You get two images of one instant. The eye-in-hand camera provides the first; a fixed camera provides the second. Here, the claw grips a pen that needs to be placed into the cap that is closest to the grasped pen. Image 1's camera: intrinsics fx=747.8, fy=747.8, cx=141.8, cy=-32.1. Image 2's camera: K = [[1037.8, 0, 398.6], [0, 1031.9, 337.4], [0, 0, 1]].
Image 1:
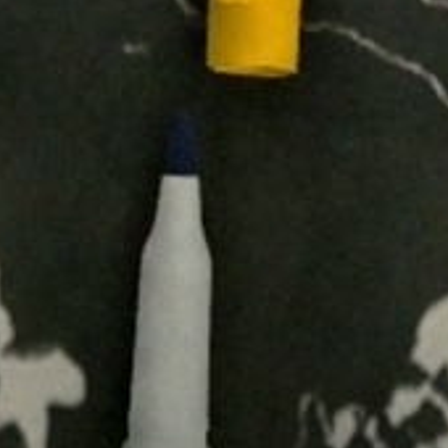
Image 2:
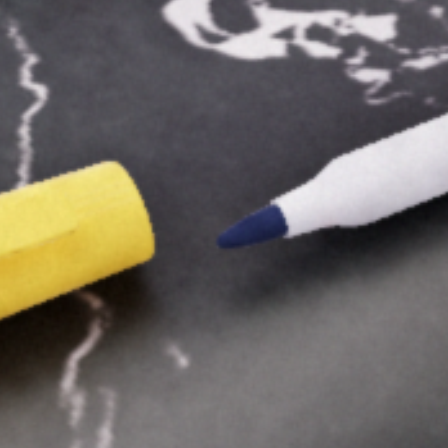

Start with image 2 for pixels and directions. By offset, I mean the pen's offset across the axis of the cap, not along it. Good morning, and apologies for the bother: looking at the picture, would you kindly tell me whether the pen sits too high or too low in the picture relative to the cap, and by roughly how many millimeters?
Too low, by 6.3 mm
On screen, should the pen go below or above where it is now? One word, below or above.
above
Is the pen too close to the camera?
Yes.
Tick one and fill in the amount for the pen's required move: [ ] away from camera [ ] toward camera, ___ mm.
Away from camera, 4.8 mm
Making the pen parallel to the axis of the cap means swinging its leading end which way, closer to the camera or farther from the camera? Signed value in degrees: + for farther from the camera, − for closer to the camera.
+0.8
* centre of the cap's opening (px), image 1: (250, 70)
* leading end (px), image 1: (183, 112)
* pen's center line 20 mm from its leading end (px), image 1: (175, 287)
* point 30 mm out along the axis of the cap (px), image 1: (239, 333)
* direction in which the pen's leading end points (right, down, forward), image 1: [0.06, -0.97, 0.22]
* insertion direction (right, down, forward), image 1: [0.08, -0.97, 0.23]
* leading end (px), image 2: (217, 244)
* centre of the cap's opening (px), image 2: (130, 210)
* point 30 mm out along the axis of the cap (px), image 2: (367, 126)
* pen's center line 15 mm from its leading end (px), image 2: (336, 196)
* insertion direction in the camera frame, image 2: [-0.81, 0.38, -0.45]
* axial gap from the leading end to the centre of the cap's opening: 5.7 mm
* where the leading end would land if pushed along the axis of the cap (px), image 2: (166, 263)
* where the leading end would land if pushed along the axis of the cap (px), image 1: (186, 65)
